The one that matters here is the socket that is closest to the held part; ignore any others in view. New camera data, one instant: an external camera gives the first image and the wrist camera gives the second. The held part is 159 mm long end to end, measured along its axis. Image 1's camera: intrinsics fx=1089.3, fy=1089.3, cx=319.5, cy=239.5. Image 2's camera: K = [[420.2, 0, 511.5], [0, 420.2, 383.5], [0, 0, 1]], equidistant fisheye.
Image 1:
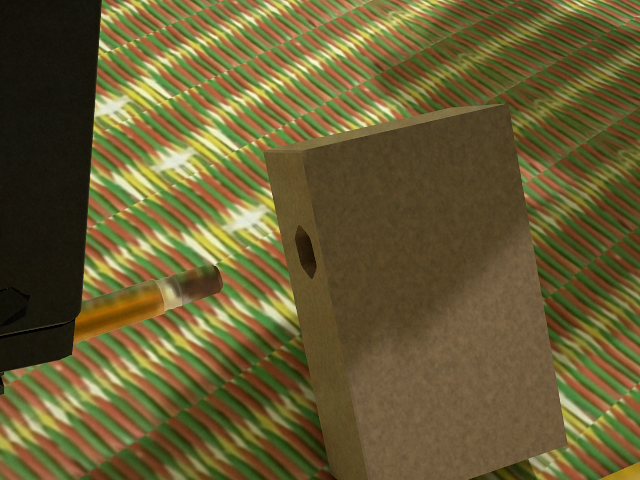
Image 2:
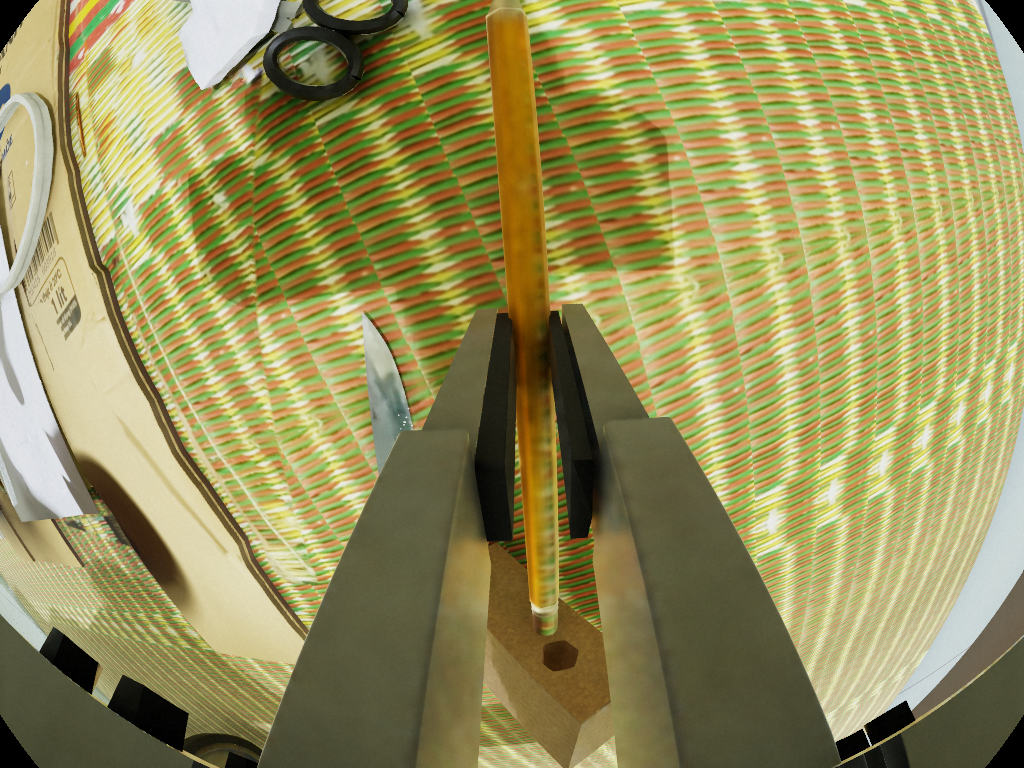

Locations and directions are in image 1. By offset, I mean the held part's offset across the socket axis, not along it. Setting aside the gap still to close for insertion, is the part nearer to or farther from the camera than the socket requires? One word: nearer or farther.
nearer

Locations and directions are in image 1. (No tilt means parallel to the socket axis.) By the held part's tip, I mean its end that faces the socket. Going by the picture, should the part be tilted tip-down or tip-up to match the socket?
tip-down

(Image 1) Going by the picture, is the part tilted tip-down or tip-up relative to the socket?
tip-up

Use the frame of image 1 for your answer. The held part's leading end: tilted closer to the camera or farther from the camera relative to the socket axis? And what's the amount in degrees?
farther, 1 deg
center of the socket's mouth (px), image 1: (305, 252)
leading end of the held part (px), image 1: (218, 276)
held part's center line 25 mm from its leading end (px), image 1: (110, 311)
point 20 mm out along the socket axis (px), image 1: (225, 273)
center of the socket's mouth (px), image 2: (559, 655)
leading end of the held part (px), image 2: (545, 628)
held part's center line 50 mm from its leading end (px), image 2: (539, 487)
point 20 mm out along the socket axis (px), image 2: (562, 621)
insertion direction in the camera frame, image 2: [0.02, 0.94, 0.35]
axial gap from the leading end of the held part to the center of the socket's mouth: 23.3 mm
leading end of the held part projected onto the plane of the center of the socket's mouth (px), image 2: (543, 668)
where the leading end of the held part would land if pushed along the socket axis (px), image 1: (315, 251)
